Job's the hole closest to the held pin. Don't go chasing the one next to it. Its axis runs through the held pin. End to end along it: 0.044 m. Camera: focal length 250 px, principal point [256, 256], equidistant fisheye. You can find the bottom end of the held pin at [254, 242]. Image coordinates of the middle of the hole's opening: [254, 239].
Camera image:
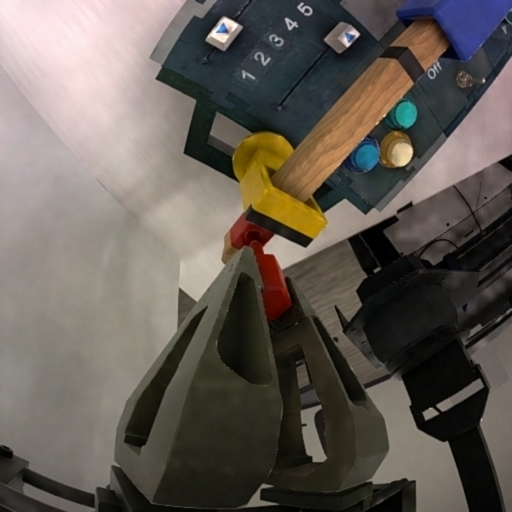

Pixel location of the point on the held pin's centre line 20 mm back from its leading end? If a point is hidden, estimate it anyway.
[258, 266]
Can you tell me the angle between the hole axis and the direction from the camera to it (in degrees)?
39
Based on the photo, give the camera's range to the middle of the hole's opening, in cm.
13.1 cm
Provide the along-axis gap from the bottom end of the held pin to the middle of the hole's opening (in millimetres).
6.3
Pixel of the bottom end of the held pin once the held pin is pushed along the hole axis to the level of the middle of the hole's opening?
[253, 235]
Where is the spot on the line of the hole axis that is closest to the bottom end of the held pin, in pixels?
[255, 247]
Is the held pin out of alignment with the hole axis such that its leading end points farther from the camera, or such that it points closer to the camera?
Farther
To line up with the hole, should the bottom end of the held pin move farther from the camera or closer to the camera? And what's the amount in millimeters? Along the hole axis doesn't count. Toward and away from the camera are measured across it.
2.8 mm farther
